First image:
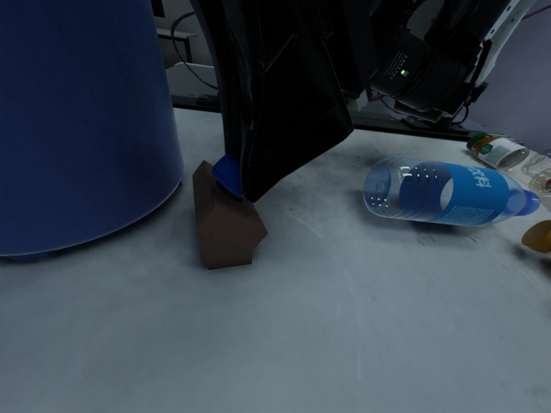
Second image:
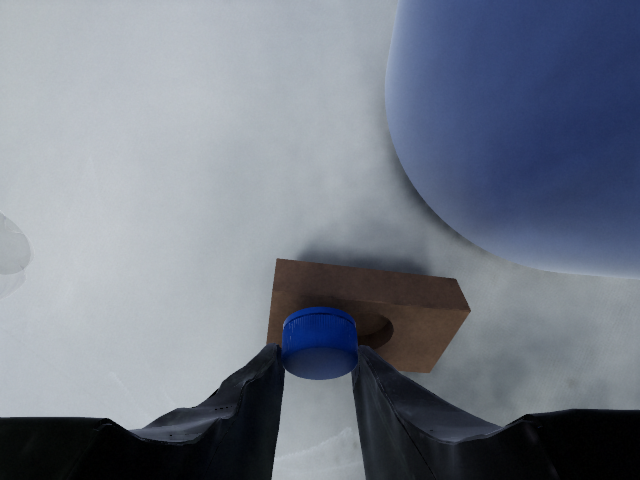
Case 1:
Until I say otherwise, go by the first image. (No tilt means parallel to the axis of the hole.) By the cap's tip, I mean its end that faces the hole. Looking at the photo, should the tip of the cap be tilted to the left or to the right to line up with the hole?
To the right.
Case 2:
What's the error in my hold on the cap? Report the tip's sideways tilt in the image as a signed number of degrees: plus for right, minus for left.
-6°
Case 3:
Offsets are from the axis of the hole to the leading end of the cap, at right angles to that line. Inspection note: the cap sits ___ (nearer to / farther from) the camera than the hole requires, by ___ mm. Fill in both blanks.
Nearer to, 28 mm
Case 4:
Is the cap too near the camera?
Yes
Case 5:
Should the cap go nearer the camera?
No
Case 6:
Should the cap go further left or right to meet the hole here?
right
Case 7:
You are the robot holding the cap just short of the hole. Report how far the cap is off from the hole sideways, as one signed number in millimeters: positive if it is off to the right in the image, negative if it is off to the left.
-6 mm
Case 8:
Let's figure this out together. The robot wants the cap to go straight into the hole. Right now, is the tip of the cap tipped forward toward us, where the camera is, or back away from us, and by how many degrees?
Forward toward us, 4 degrees.
